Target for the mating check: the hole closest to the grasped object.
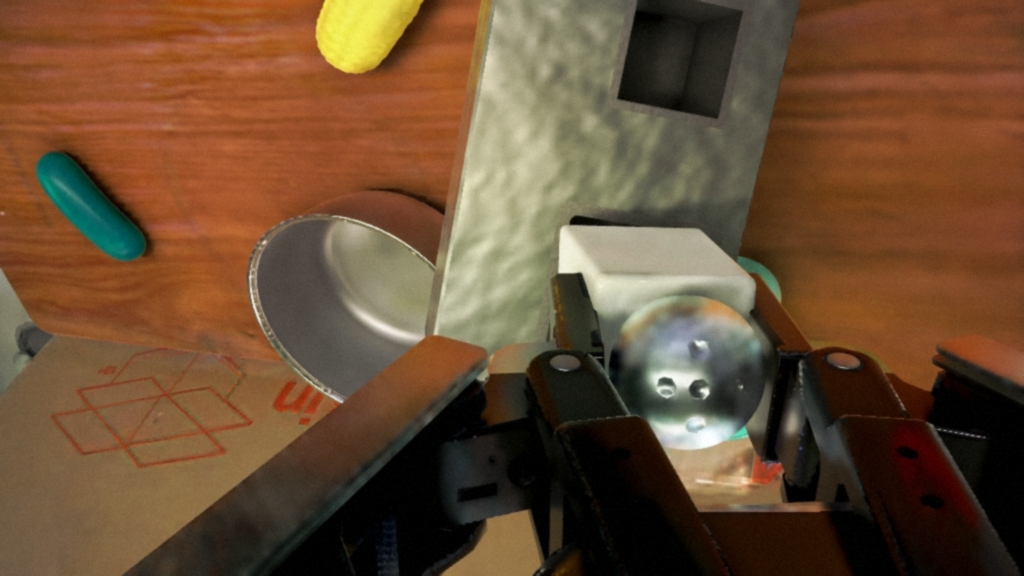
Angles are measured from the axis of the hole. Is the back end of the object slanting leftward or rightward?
It slants leftward.
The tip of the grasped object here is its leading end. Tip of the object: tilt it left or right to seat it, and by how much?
Left by 6°
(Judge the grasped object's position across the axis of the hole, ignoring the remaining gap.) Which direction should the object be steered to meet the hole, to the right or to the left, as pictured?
It should be steered to the right.
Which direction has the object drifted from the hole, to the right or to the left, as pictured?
It has drifted to the left.
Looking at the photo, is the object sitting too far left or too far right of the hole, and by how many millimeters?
Too far left, 4 mm
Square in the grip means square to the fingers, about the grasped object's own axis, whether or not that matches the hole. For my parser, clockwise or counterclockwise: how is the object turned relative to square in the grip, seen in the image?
clockwise
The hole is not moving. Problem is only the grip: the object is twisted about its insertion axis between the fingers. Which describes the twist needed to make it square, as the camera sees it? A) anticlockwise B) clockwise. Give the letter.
A
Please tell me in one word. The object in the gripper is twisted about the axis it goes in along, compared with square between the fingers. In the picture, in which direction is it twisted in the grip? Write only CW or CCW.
CW
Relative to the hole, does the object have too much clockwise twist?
No.
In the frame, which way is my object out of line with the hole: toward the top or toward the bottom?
top
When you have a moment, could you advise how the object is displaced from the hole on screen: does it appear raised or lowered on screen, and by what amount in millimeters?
Raised, 4 mm
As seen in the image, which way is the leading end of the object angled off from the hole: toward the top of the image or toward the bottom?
bottom
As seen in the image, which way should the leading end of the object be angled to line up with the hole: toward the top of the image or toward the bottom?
top
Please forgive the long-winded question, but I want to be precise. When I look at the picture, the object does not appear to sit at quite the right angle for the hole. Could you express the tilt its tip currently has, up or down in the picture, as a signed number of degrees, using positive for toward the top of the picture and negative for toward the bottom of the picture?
-3°
